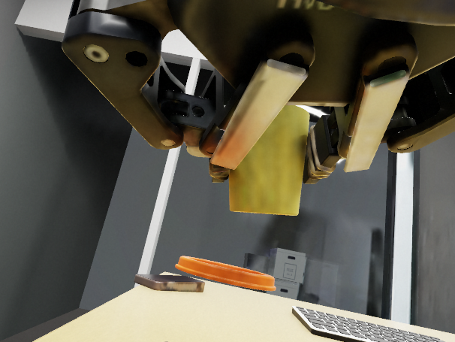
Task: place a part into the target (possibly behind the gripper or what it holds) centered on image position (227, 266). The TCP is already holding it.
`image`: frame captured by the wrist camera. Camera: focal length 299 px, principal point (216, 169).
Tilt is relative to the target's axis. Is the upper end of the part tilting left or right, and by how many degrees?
Left, 7 degrees
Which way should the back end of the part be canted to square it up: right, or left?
It should be canted right.
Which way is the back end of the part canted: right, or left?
It's canted left.
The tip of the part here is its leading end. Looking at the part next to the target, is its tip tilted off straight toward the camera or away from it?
Its tip is tilted off away from the camera.
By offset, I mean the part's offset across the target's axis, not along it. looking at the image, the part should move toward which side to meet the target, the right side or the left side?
the left side
